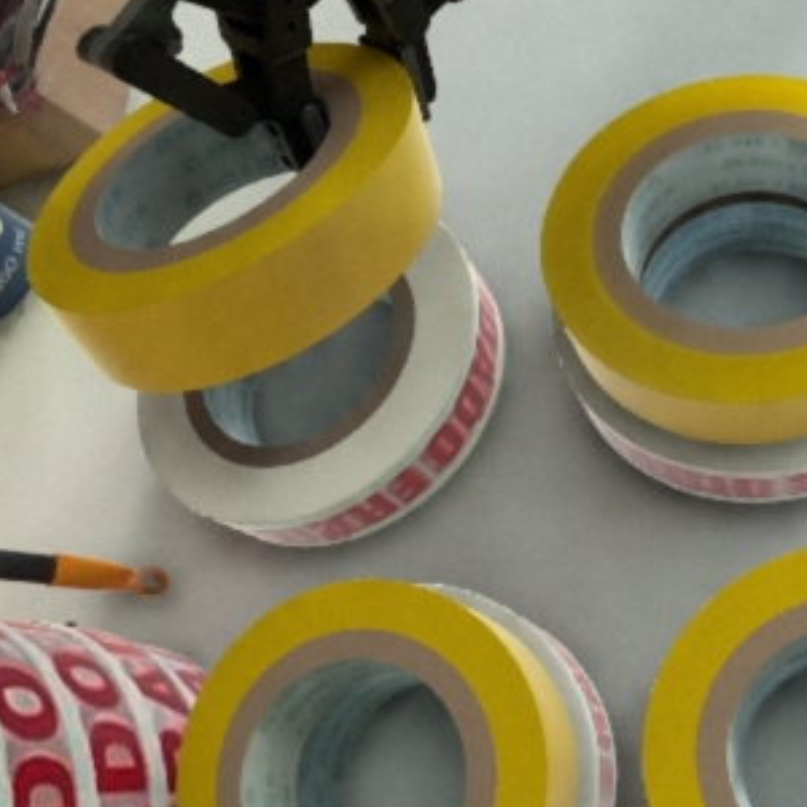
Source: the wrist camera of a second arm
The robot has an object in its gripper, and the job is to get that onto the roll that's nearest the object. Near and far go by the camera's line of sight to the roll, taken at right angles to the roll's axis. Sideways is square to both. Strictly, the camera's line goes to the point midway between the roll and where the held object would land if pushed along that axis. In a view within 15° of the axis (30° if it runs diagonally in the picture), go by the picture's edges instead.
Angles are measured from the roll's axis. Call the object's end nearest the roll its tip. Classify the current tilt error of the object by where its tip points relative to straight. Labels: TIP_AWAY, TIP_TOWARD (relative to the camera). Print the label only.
TIP_TOWARD
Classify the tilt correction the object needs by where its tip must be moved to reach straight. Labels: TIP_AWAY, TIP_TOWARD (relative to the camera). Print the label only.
TIP_AWAY
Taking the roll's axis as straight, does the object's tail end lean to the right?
yes
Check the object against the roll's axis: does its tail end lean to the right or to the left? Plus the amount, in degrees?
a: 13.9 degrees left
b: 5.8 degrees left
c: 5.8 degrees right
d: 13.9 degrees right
d
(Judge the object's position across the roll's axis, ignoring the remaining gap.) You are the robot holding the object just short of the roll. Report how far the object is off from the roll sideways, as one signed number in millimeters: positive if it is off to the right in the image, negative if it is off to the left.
+18 mm
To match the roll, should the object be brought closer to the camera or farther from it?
Closer
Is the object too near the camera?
No
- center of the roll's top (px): x=294, y=348
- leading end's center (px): x=254, y=245
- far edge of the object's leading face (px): x=172, y=192
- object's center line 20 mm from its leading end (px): x=233, y=207
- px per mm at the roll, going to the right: 2.8
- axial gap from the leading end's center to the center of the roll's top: 50 mm
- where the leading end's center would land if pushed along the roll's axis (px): x=313, y=299
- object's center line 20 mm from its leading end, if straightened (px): x=227, y=221
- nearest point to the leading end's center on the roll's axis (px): x=232, y=299
